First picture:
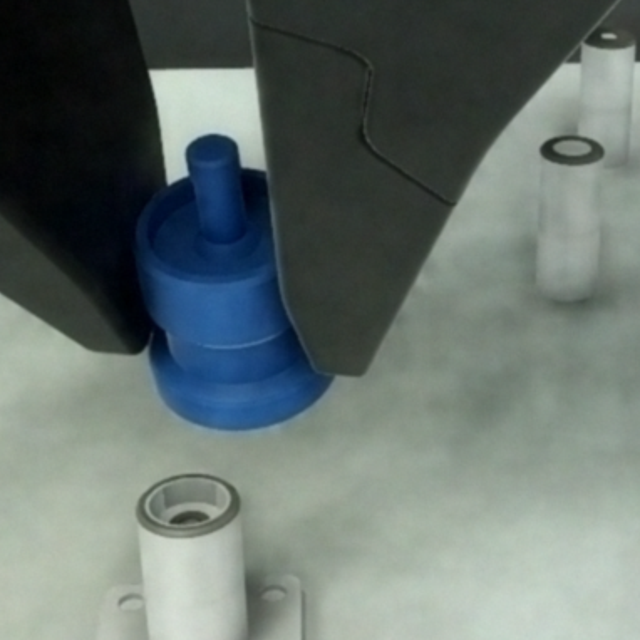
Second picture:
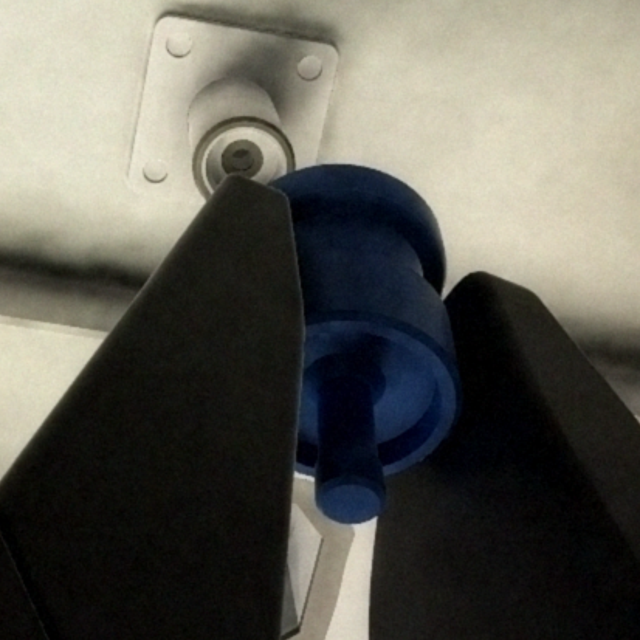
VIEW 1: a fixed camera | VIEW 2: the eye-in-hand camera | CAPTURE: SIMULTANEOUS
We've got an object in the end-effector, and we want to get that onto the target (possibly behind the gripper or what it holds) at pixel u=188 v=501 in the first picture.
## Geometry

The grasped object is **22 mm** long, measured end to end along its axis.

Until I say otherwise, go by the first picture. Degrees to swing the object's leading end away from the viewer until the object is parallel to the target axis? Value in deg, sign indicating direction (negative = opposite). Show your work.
If it were straight, the object would be seen about 59° from end-on
It's seen about 43° from end-on
Its rear end leans 59 - 43 = 16° toward the viewer, so its leading end points away from the viewer
=> -16
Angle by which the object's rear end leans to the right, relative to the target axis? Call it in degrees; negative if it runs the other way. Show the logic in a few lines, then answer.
Leading end at [247, 364]
20 mm back along its center line: [215, 172]
If it were straight, that would be at [234, 131]
The difference has a component of 22.4 px to the left
At about 14.2 px/mm, that's 22.4 / 14.2 = 1.6 mm
Its rear end leans asin(1.6 / 20) = 5° that way, so its leading end points to the right
=> -5
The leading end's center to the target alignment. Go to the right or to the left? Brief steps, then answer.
Leading end at [247, 364], target at [188, 501]
Gap along the axis ≈ 13.3 mm
Pushed straight on, it lands at [255, 502]
Its miss has a component of 67.6 px to the right
Scale that way ≈ 12.45 px/mm
Offset = 67.6 / 12.45 = 5.4 mm
=> Left
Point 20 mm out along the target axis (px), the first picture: [170, 288]
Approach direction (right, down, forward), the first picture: [-0.04, 0.89, 0.46]
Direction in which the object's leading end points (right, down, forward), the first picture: [-0.02, 0.73, 0.68]
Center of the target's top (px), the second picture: [244, 167]
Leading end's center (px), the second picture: [334, 248]
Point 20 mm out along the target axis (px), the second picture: [269, 263]
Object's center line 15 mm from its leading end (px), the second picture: [344, 403]
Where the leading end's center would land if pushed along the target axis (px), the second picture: [308, 187]
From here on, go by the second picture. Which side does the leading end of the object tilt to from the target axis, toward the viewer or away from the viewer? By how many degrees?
12 degrees toward
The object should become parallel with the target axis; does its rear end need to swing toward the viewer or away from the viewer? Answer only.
Toward
